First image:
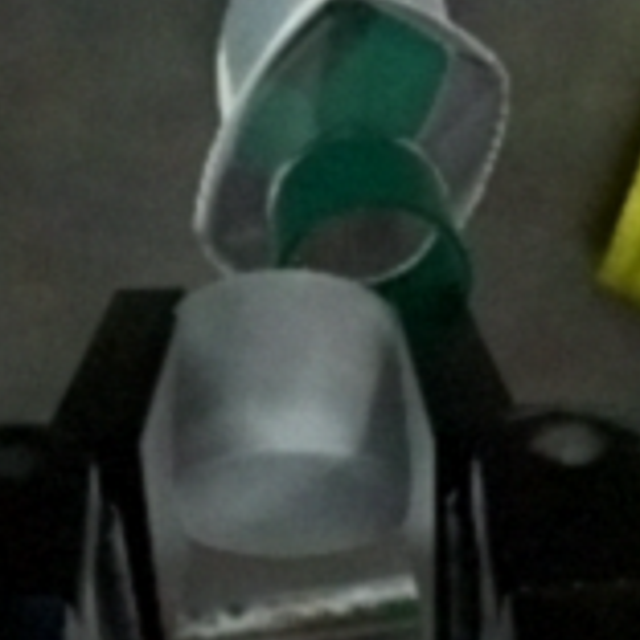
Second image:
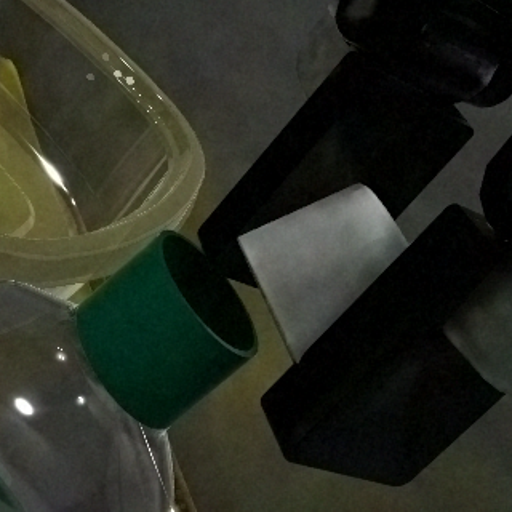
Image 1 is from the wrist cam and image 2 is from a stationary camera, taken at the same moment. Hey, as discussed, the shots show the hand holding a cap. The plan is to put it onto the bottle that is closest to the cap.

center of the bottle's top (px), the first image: [373, 286]
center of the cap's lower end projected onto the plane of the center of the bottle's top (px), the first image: [280, 305]
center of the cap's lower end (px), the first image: [281, 339]
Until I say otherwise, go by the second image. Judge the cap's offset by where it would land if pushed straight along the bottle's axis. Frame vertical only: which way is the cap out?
Toward the bottom
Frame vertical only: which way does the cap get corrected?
Toward the top
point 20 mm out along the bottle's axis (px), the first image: [394, 400]
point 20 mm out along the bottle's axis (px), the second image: [313, 200]
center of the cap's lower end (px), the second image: [275, 322]
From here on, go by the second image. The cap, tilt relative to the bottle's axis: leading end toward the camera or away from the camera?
toward
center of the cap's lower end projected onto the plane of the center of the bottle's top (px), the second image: [239, 352]
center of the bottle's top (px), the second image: [208, 290]
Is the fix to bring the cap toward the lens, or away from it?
Away from the lens, 4.5 mm.
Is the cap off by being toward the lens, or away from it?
Toward the lens, 4.5 mm.
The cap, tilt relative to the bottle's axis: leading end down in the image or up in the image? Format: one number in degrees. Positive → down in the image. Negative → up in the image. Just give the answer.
-14
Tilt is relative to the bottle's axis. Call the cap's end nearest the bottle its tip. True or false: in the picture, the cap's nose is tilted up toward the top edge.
True
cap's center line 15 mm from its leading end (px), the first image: [288, 474]
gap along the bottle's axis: 6.5 mm
